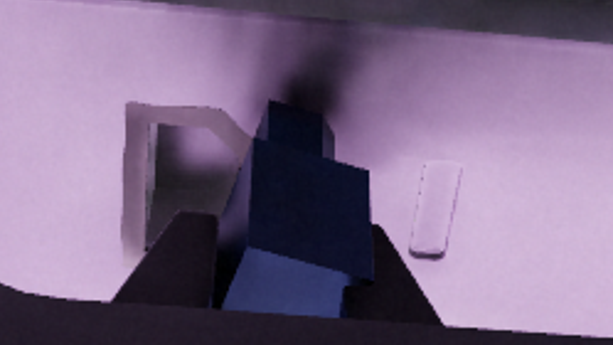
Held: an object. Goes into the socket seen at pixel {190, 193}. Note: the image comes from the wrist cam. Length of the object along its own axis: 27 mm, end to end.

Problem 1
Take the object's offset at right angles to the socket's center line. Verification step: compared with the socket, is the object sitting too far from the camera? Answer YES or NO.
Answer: NO

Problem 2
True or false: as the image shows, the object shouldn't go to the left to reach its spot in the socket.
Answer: False

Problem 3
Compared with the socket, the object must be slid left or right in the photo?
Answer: Left
